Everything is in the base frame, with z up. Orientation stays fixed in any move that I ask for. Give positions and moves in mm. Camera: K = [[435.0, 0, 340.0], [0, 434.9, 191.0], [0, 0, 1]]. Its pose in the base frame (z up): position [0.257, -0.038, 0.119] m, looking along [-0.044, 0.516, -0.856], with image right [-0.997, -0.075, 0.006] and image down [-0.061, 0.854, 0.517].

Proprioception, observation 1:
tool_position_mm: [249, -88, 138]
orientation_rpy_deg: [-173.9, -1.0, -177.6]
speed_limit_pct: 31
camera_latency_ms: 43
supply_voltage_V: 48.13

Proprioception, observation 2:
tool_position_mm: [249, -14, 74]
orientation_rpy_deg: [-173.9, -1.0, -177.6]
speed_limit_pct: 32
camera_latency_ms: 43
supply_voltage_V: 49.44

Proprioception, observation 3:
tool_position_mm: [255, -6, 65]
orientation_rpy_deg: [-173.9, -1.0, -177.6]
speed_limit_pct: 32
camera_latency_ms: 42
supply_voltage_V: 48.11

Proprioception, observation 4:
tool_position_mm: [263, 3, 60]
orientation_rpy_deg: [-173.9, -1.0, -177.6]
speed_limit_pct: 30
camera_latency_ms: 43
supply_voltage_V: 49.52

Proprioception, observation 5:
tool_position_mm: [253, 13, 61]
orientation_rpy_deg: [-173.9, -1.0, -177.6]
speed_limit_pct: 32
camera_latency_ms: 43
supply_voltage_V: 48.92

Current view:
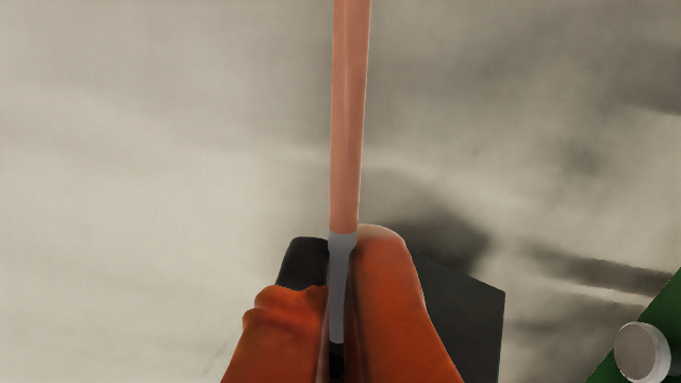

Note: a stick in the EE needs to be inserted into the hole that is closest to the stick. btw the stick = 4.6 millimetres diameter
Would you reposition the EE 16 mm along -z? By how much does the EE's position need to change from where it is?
[0, 0, -16]
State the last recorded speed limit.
32%
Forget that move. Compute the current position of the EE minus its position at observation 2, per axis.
[4, 27, -13]
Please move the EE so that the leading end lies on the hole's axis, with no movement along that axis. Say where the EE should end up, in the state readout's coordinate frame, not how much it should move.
[253, 13, 61]
